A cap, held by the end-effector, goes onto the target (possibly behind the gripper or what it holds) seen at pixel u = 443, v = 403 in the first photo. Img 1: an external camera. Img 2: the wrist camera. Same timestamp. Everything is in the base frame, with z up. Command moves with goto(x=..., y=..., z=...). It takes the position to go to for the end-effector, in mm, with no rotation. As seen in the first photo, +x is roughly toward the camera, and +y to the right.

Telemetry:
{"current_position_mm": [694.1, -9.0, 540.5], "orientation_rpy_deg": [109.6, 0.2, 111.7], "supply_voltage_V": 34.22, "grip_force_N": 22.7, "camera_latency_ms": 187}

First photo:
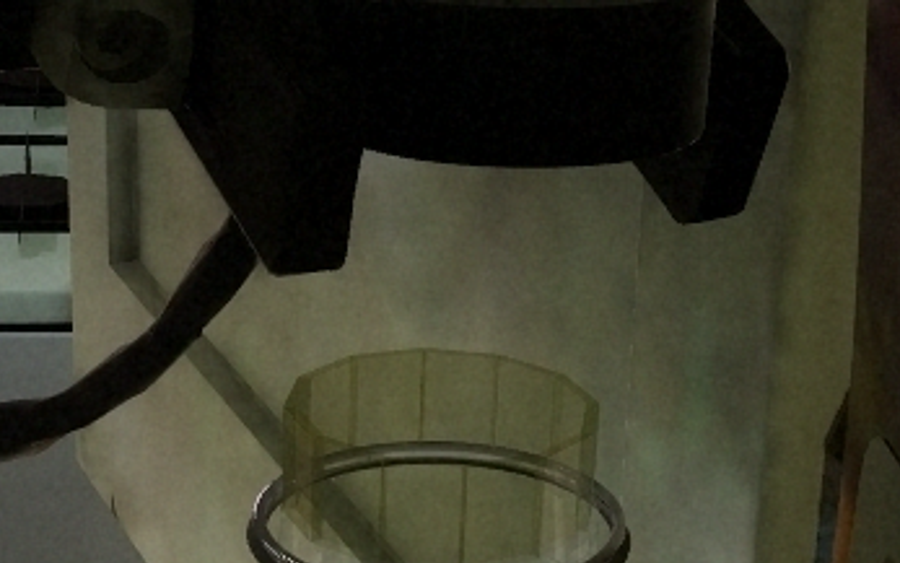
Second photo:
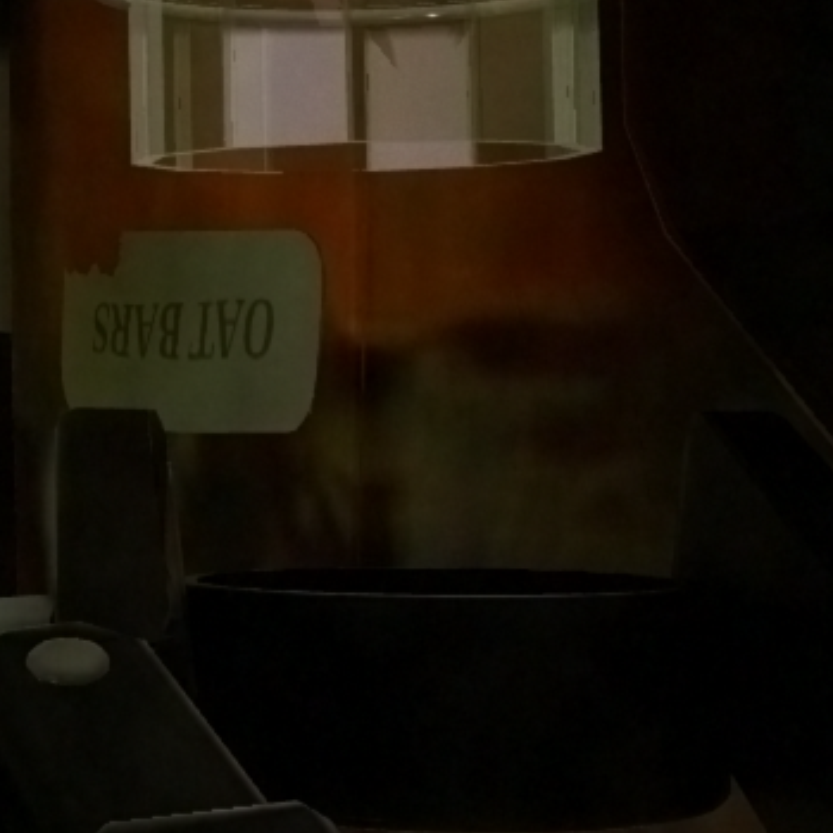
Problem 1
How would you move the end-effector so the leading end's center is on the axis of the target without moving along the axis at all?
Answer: goto(x=693.6, y=-15.2, z=540.5)
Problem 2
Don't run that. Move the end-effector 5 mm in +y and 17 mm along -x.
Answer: goto(x=677.1, y=-4.0, z=540.5)
